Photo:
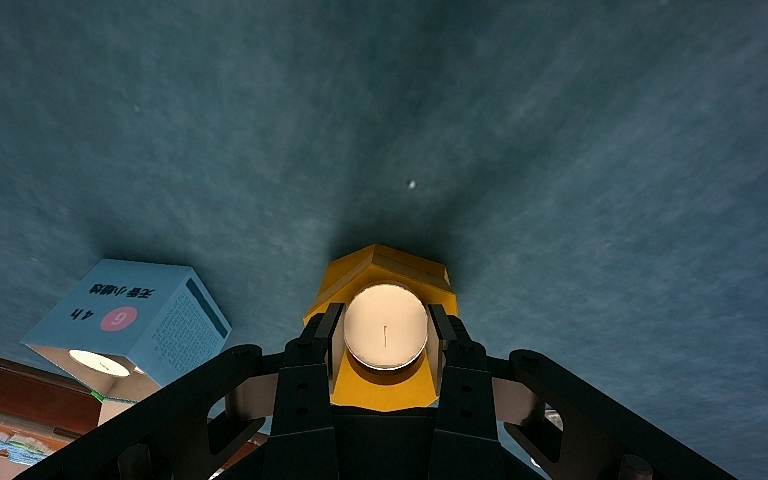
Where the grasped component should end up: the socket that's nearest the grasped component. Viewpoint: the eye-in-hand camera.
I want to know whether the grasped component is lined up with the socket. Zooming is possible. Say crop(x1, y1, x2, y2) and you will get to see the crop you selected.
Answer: crop(280, 190, 550, 460)
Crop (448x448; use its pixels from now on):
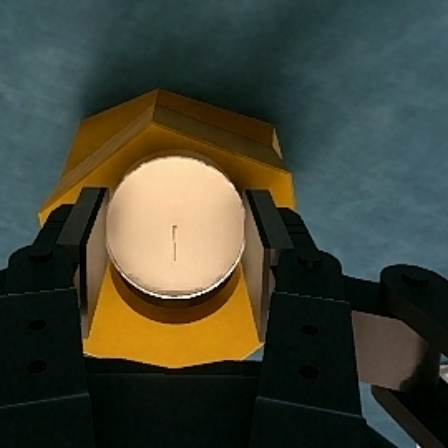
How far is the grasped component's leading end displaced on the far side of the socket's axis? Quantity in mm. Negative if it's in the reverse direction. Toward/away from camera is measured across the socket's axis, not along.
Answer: -17.3
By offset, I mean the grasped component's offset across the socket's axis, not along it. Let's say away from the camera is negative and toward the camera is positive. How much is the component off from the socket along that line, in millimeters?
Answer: +17.3 mm
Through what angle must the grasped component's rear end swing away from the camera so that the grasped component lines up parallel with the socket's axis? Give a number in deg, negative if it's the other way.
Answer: +7
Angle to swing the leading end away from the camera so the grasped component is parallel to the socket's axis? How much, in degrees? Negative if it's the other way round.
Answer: -7
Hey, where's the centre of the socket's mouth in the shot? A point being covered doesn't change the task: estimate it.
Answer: (175, 262)
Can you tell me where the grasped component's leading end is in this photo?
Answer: (175, 213)
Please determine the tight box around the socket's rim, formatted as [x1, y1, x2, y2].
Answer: [109, 198, 242, 324]
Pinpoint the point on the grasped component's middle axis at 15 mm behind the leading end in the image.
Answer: (175, 227)
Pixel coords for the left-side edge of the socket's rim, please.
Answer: (109, 262)
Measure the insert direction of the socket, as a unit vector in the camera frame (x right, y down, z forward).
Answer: [0.01, -0.14, 0.99]
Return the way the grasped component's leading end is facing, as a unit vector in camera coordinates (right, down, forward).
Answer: [0.01, -0.02, 1.00]
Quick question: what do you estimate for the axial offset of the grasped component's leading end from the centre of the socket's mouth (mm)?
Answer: 4.6 mm
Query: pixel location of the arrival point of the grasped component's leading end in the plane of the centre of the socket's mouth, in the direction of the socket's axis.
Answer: (175, 207)
